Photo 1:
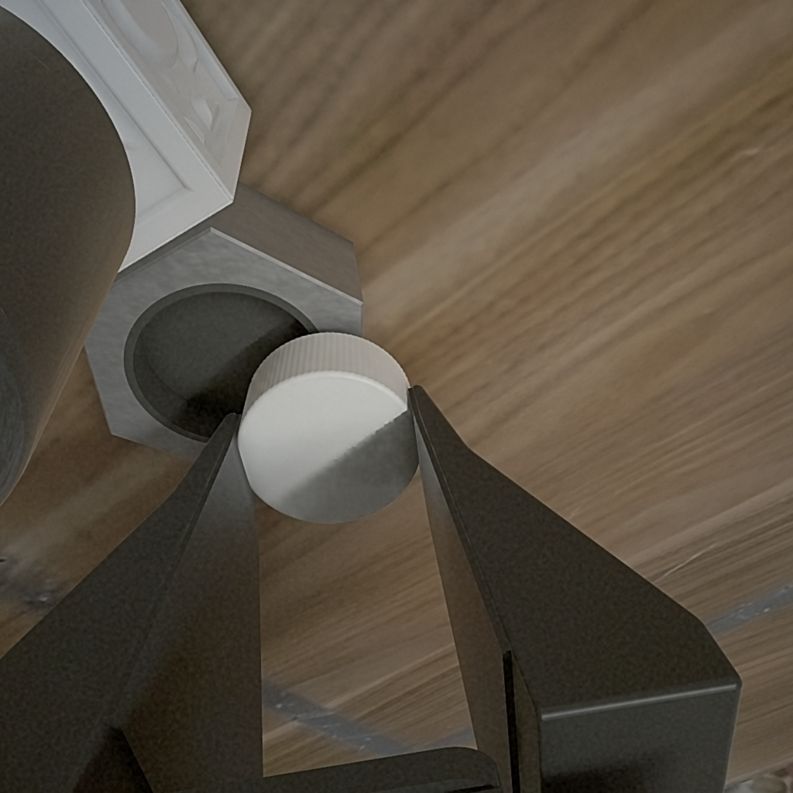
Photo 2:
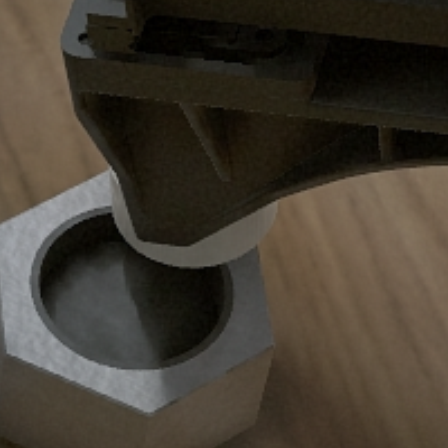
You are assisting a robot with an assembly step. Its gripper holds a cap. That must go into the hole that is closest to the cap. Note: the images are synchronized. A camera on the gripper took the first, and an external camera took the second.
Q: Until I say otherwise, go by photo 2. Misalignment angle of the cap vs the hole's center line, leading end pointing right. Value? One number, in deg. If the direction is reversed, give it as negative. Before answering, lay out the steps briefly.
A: Leading end at (195, 202)
10 mm back along its center line: (193, 174)
If it were straight, that would be at (200, 174)
The difference has a component of 7.4 px left
At about 4.51 px/mm, that's 7.4 / 4.51 = 1.6 mm
Its back end leans asin(1.6 / 10) = 9° that way, so its leading end points right
So: 9
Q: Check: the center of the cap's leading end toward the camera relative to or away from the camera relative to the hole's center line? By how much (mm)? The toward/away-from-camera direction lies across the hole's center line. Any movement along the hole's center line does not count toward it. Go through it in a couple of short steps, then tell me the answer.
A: Photo 2: leading end at (195, 202), hole at (132, 286)
Photo 1: leading end at (330, 407), hole at (230, 373)
Let g be the gap along the axis, d the offset away from photo 2's camera, and s the offset to the right in photo 2
s ≈ 10.2 mm
In photo 2 it looks 21.0 mm out along the axis: 0.6 g + 0.8 d - 0.01 s = 21.0
In photo 1 it looks 4.7 mm out along the axis: 0.6 g - 0.36 d + 0.72 s = 4.7
Solving: g = 7.9 mm, d = 20.5 mm
So: 20.5 mm away
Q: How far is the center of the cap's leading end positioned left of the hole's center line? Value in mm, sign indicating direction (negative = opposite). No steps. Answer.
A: -10.2
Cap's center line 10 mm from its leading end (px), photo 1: (330, 431)
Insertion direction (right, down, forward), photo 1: [-0.13, -0.62, 0.77]
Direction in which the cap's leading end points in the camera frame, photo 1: [-0.08, -0.49, 0.87]
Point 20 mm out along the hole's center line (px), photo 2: (142, 231)
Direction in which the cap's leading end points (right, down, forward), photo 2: [0.00, 0.62, 0.78]
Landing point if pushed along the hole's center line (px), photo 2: (190, 224)
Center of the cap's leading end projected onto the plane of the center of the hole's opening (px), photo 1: (329, 385)
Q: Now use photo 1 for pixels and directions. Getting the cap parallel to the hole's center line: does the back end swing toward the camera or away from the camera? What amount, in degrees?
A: 9° away
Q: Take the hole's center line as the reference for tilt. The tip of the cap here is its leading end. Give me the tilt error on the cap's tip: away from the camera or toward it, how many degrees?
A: Away from the camera, 9°
